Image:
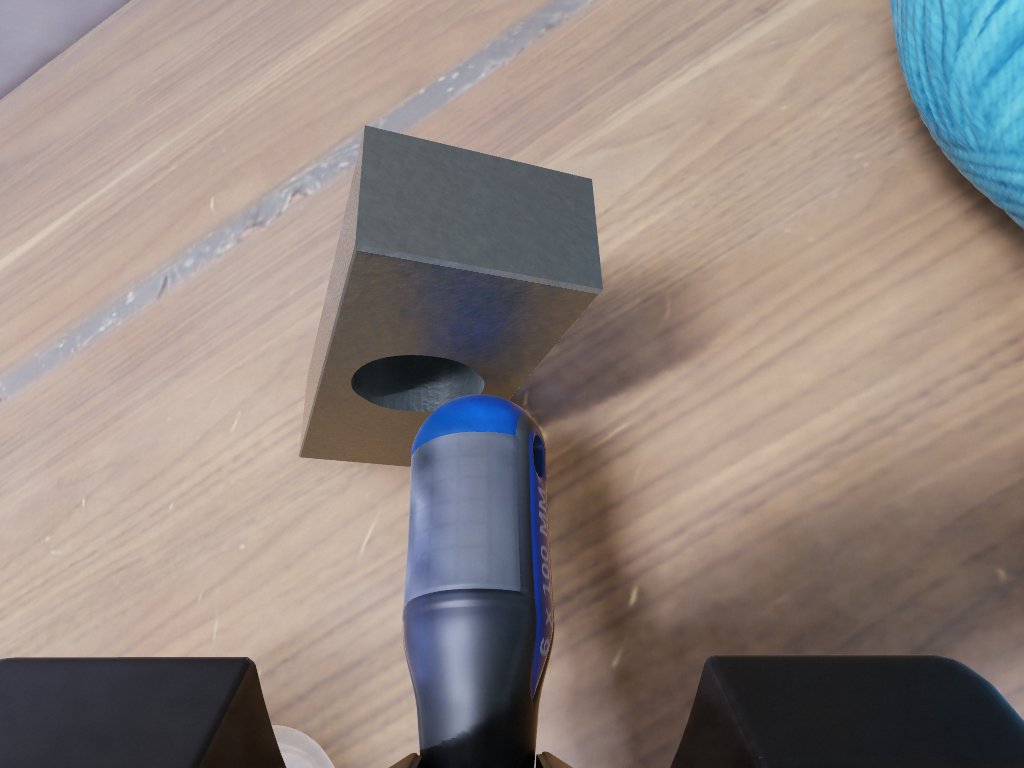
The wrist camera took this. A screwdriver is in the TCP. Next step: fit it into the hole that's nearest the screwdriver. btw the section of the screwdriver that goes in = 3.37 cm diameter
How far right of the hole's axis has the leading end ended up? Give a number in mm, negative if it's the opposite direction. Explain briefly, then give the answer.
Leading end at [478, 405], hole at [418, 385]
Gap along the axis ≈ 5.3 mm
Pushed straight in, it lands at [478, 387]
Its miss has a component of 60.4 px right
Scale that way ≈ 3.79 px/mm
Offset = 60.4 / 3.79 = 15.9 mm
So: 15.9

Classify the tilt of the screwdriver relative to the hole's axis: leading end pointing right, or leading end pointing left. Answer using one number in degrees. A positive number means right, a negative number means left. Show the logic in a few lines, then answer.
Leading end at [478, 405]
50 mm back along its center line: [479, 598]
If it were straight, that would be at [480, 602]
The difference has a component of 2.2 px left
At about 4.35 px/mm, that's 2.2 / 4.35 = 0.5 mm
Its back end leans asin(0.5 / 50) = 1° that way, so its leading end points right
So: 1

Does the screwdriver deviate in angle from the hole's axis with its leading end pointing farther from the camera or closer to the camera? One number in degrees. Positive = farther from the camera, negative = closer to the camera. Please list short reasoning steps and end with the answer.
If it were straight, the screwdriver would be seen about 66° from end-on
It's seen about 61° from end-on
Its back end leans 66 - 61 = 5° closer to the camera, so its leading end points farther from the camera
So: 5
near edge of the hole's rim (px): [415, 354]
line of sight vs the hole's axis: 65°
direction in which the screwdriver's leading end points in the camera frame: [-0.03, -0.86, 0.51]
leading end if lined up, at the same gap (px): [417, 404]
